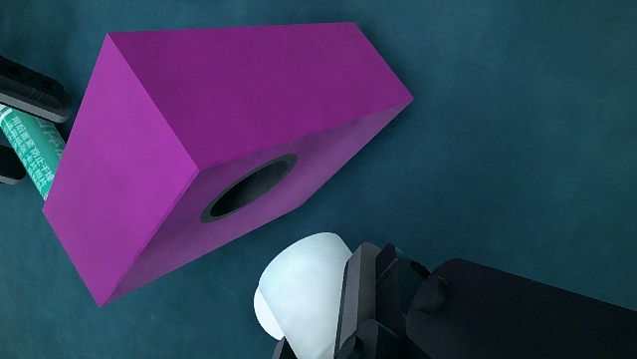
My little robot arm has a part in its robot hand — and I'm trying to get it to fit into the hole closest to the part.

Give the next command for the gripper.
Tilt the part's back end 24 degrees further from the camera, pivoting on its leading end. Shift the part 3 mm further from the camera. Then push it straight in.
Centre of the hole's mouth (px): [250, 189]
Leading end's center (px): [301, 265]
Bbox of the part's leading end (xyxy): [258, 231, 341, 297]
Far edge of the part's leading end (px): [312, 282]
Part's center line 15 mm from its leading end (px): [332, 312]
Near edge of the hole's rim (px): [243, 179]
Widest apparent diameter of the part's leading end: 97 px
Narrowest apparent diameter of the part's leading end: 44 px
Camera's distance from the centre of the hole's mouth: 13.2 cm

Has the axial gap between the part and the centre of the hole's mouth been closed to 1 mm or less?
No
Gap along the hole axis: 25 mm
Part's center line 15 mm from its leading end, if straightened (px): [335, 314]
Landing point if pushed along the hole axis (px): [248, 187]
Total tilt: 24 degrees
